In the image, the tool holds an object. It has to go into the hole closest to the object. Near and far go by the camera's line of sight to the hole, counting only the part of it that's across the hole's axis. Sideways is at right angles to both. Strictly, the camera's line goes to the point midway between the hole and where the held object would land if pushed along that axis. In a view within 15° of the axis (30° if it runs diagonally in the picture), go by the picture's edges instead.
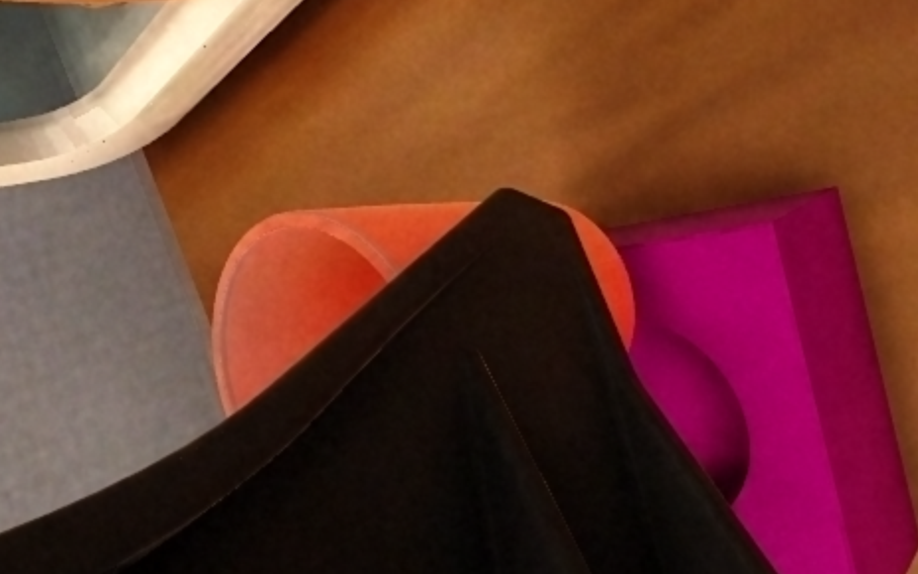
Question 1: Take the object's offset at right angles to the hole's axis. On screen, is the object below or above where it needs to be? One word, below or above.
above

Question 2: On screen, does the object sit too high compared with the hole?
Yes

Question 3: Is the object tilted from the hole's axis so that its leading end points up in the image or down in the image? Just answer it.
Down
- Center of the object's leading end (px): (552, 297)
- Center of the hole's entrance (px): (642, 425)
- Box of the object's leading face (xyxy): [477, 200, 638, 392]
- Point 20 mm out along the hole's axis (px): (580, 473)
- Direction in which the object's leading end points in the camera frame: [0.64, -0.16, 0.75]
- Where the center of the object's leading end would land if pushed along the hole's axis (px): (574, 287)
